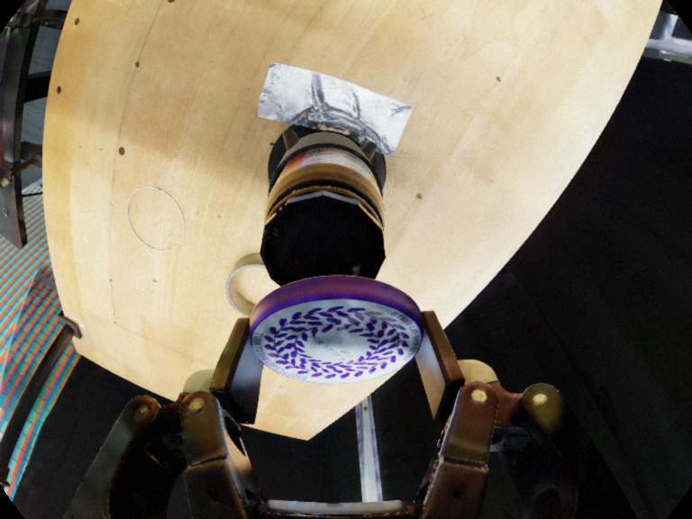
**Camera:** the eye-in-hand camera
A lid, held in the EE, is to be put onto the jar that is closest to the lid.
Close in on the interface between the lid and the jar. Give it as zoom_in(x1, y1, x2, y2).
zoom_in(160, 100, 500, 440)
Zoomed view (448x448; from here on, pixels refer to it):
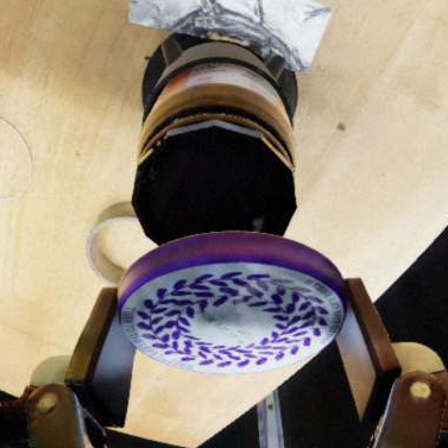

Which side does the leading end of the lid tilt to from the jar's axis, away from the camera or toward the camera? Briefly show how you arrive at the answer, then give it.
Leading end at [232, 308]
10 mm back along its center line: [232, 338]
If it were straight, that would be at [232, 335]
The difference has a component of 3.3 px away from the camera
At about 2.13 px/mm, that's 3.3 / 2.13 = 1.5 mm
Its tail end leans asin(1.5 / 10) = 9° that way, so its leading end points toward the camera
Answer: Toward

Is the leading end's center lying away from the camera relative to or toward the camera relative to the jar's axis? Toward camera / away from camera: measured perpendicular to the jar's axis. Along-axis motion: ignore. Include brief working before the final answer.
Leading end at [232, 308], jar at [213, 205]
Gap along the axis ≈ 39.6 mm
Pushed straight on, it lands at [231, 227]
Its miss has a component of 22.1 px away from the camera
Scale that way ≈ 2.24 px/mm
Offset = 22.1 / 2.24 = 9.9 mm
Answer: Away

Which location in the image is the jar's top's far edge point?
[213, 266]

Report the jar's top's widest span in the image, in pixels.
164 px

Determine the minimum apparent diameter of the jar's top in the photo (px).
138 px

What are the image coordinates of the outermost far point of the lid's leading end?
[228, 356]

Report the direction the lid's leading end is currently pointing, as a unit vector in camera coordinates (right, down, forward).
[-0.04, -0.68, 0.73]

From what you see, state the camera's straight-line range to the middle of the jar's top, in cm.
13.4 cm

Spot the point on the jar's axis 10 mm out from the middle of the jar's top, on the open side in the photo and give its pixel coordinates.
[212, 221]
